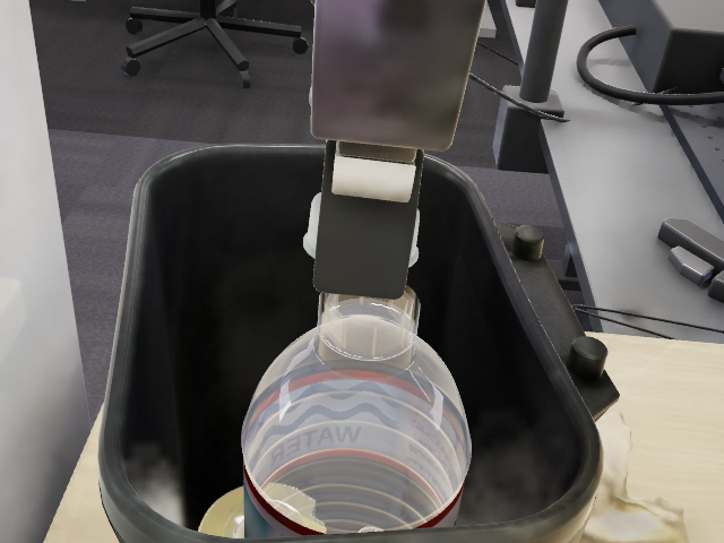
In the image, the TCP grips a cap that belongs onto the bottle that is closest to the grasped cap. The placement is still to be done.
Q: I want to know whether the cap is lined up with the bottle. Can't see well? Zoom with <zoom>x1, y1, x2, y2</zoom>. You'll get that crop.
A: <zoom>270, 190, 460, 380</zoom>
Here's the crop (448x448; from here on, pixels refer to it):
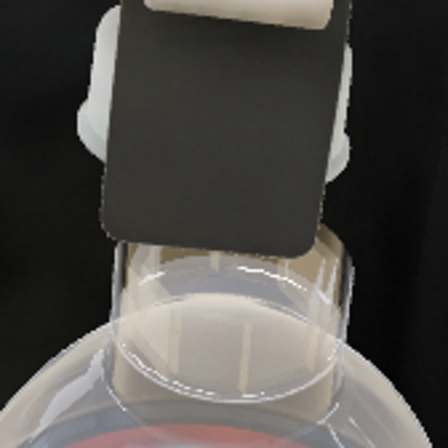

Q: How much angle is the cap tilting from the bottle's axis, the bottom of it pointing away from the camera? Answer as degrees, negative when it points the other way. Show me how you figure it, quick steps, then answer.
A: Bottom at (212,140)
10 mm back along its center line: (224,52)
If it were straight, that would be at (219,60)
The difference has a component of 10.0 px away from the camera
At about 5.0 px/mm, that's 10.0 / 5.0 = 2.0 mm
Its rear end leans asin(2.0 / 10) = 12° that way, so its bottom points towards the camera
Answer: -12

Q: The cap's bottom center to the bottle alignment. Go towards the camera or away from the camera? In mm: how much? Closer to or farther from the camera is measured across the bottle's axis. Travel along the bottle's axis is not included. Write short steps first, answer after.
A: Bottom at (212,140), bottle at (234,261)
Gap along the axis ≈ 8.3 mm
Pushed straight on, it lands at (207,203)
Its miss has a component of 55.3 px away from the camera
Scale that way ≈ 5.52 px/mm
Offset = 55.3 / 5.52 = 10.0 mm
Answer: towards, 10.0 mm
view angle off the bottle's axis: 53 degrees
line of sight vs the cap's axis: 68 degrees
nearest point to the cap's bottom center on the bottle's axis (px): (240,197)
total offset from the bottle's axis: 10.6 mm
